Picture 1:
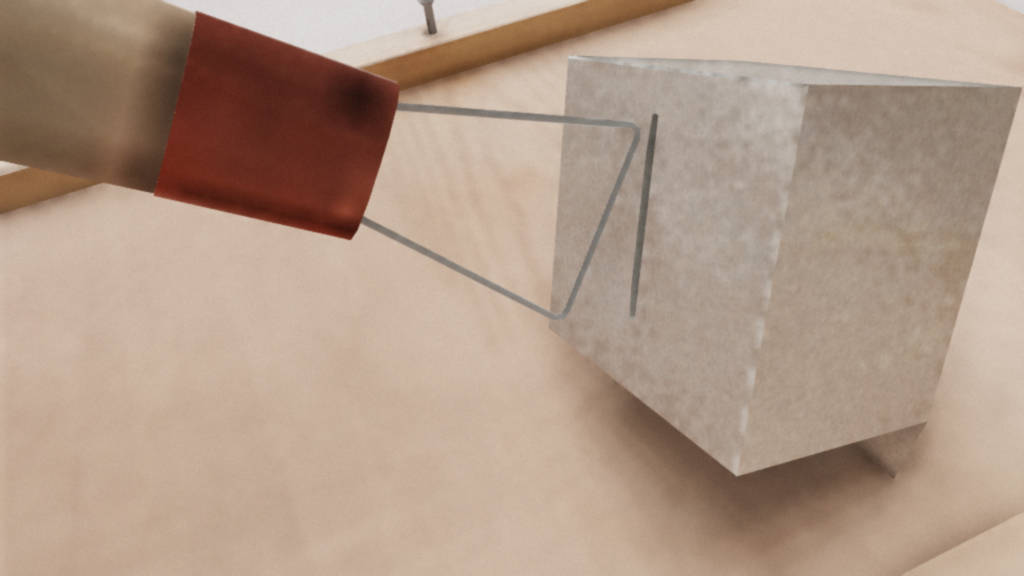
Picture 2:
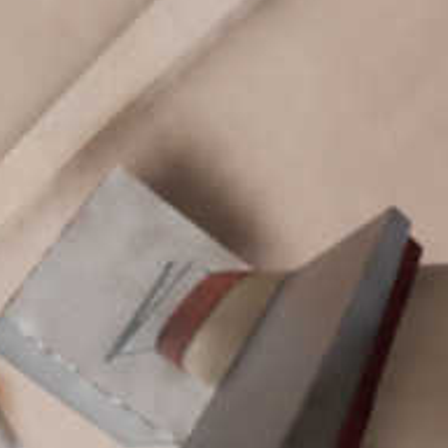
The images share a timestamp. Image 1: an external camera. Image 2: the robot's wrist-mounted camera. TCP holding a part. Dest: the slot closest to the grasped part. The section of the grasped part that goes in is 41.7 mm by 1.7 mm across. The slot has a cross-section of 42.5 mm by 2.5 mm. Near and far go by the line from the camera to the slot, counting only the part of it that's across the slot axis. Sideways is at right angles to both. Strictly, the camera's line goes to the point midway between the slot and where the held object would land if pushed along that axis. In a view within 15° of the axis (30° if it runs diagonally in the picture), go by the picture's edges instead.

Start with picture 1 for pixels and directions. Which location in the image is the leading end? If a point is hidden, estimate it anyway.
(603, 228)
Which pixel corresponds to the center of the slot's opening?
(642, 221)
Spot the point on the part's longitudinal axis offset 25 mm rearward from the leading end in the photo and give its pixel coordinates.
(495, 196)
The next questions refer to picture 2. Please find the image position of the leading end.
(155, 305)
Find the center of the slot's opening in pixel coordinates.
(141, 310)
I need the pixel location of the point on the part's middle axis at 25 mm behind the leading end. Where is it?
(171, 310)
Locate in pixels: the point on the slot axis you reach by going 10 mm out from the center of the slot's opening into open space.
(152, 304)
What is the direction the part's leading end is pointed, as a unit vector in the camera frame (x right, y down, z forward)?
[-0.25, 0.20, 0.95]
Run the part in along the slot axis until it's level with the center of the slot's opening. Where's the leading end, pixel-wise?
(146, 310)
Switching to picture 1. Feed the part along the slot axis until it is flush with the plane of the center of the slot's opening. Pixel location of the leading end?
(637, 225)
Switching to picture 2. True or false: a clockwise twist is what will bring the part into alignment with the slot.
False
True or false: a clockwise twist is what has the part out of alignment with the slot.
True
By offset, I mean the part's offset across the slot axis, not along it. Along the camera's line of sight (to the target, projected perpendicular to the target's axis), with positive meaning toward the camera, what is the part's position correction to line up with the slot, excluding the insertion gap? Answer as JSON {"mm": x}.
{"mm": 1.6}
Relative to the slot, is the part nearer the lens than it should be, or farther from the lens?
Farther
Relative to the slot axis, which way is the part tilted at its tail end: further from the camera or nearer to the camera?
Nearer
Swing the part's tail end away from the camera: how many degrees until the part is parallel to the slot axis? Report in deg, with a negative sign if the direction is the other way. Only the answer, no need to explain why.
16
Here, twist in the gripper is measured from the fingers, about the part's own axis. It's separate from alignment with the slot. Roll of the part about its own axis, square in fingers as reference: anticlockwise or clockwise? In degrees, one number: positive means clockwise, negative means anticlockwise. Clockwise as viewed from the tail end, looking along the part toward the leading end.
1
